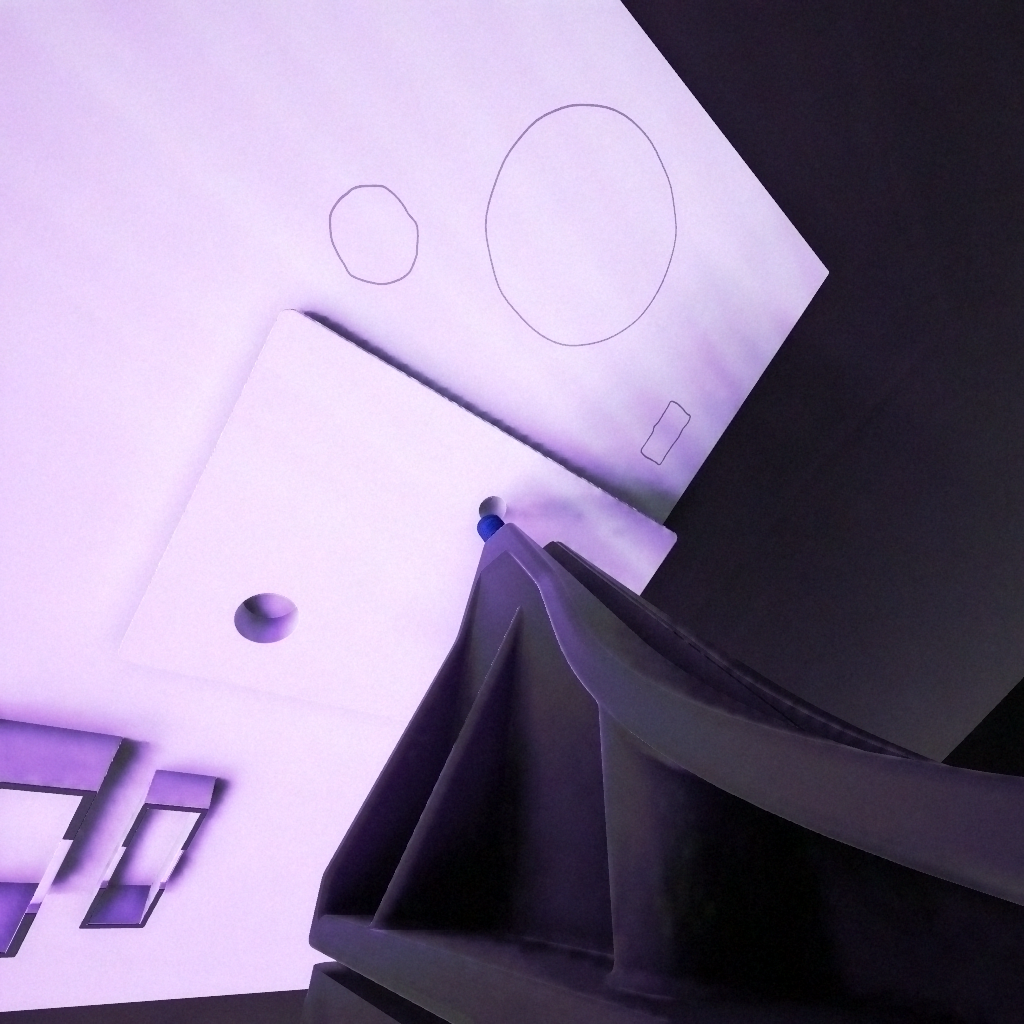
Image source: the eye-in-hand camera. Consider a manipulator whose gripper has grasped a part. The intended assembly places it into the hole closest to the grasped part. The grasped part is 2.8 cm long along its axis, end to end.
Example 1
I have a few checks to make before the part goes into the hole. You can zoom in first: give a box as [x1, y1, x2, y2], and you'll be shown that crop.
[420, 450, 530, 560]
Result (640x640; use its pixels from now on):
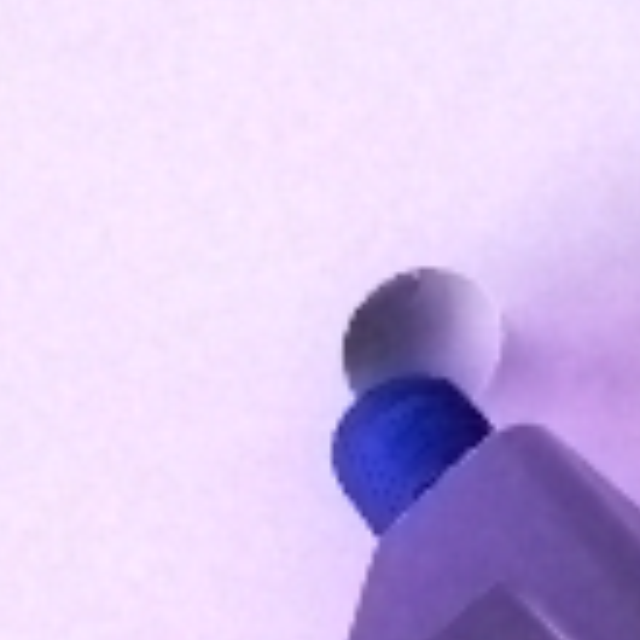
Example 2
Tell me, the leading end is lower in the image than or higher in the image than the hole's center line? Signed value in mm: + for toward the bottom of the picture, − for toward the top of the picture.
0.2
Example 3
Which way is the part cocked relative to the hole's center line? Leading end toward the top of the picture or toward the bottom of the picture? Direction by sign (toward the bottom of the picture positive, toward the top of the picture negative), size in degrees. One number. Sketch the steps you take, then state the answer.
Leading end at (402, 441)
10 mm back along its center line: (467, 524)
If it were straight, that would be at (465, 522)
The difference has a component of 2.1 px toward the bottom of the picture
At about 18.88 px/mm, that's 2.1 / 18.88 = 0.1 mm
Its back end leans asin(0.1 / 10) = 1° that way, so its leading end points toward the top of the picture
Final answer: -1
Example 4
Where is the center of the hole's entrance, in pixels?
(423, 346)
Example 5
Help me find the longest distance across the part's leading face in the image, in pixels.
156
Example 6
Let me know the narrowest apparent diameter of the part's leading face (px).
134
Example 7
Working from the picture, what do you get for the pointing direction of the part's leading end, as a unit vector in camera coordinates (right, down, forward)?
[-0.35, -0.37, 0.86]
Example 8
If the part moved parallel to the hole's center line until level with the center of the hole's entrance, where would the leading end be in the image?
(341, 361)
